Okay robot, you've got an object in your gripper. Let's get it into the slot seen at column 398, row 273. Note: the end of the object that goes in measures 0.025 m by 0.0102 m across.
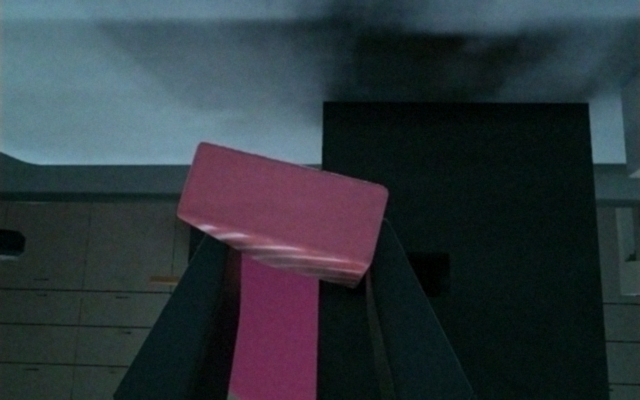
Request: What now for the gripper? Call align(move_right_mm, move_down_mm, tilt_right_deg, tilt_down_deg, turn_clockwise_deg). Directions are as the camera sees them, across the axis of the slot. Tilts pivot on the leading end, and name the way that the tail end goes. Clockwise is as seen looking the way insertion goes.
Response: align(21.6, 4.2, 0, 0, -13)

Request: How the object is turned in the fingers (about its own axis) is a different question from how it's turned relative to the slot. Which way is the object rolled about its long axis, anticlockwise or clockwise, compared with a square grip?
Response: clockwise
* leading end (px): (313, 256)
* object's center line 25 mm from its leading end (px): (307, 246)
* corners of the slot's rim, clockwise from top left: (347, 250), (449, 252), (450, 297), (346, 295)
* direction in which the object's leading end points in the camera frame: [0.04, 0.19, 0.98]
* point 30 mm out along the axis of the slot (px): (412, 265)

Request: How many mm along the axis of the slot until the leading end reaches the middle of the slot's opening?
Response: Unclear when looking along the axis: roughly 0 to 10 mm. A look from the side would help.
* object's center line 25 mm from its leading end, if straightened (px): (306, 246)
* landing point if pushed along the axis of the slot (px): (313, 257)
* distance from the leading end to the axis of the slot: 22.0 mm
